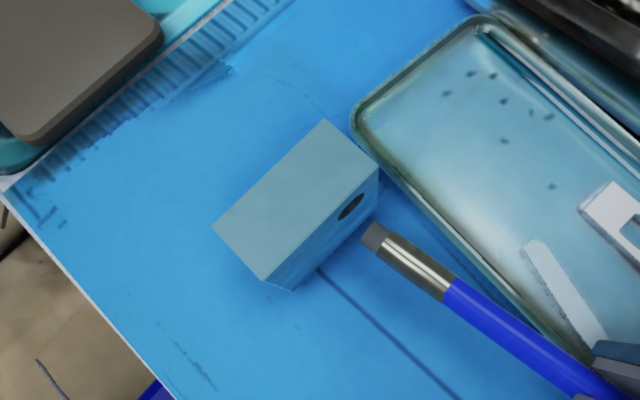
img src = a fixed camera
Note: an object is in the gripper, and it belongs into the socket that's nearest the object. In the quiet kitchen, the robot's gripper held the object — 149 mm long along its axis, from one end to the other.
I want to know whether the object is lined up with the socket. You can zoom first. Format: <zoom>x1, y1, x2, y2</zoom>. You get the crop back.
<zoom>320, 160, 500, 340</zoom>
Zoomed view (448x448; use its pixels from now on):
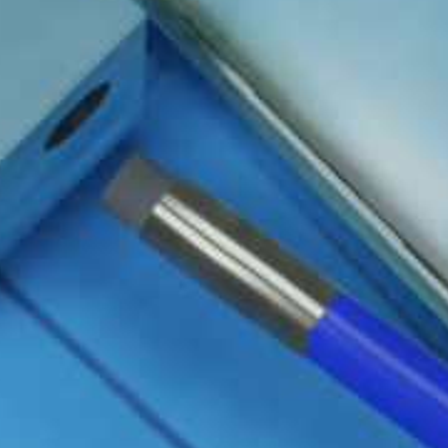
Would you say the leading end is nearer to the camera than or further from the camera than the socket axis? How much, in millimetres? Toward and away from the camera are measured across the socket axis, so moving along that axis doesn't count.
Further, 6.4 mm
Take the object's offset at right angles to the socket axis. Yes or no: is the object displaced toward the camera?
No
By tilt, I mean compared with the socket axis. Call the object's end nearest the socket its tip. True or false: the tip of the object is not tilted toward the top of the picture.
True
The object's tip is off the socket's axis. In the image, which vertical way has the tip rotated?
Down
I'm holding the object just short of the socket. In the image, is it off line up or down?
down
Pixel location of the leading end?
(118, 177)
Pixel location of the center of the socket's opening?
(77, 116)
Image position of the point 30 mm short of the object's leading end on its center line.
(339, 335)
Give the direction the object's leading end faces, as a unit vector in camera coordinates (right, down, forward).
[-0.78, -0.56, 0.28]
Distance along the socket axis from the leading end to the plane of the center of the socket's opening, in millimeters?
7.2 mm
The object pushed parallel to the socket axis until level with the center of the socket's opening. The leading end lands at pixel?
(74, 135)
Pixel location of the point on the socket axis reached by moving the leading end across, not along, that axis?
(123, 159)
